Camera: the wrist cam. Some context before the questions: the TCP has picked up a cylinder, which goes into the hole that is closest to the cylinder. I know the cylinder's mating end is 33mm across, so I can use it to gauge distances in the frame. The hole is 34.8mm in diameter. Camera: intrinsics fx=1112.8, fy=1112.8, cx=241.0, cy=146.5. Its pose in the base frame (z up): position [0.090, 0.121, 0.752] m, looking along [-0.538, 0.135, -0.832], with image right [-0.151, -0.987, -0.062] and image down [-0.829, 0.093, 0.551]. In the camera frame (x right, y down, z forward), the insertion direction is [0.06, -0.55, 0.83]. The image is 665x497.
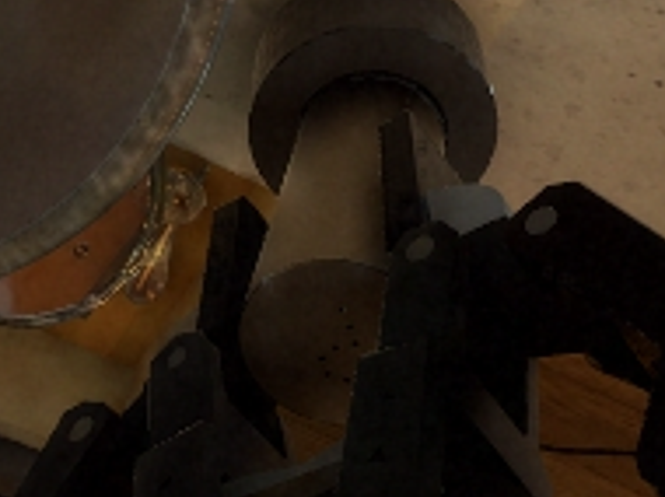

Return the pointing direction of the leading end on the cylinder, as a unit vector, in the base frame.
[-0.16, -0.08, -0.98]
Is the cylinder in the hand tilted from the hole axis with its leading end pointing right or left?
Right
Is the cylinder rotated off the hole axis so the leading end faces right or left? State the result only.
Right
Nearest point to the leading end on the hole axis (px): (372, 147)
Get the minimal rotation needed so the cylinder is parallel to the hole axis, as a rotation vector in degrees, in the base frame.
[5, -9, 0]
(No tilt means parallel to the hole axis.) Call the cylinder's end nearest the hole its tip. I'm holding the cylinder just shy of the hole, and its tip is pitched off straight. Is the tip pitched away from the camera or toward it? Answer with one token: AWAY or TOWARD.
AWAY
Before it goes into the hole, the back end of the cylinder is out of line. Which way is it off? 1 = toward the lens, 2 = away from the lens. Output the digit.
1
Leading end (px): (371, 141)
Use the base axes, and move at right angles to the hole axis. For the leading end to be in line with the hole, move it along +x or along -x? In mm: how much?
1.6 mm -x
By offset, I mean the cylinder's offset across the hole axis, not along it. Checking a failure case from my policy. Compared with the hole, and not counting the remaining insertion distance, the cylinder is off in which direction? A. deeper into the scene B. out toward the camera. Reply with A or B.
B
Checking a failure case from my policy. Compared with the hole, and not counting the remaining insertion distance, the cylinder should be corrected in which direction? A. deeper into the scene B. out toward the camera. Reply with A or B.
A
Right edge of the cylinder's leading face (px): (446, 139)
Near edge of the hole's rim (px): (367, 69)
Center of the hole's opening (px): (372, 135)
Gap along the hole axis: 4.8 mm
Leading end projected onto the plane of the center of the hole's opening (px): (370, 130)
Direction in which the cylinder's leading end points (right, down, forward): [0.17, -0.41, 0.89]
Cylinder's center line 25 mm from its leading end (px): (363, 191)
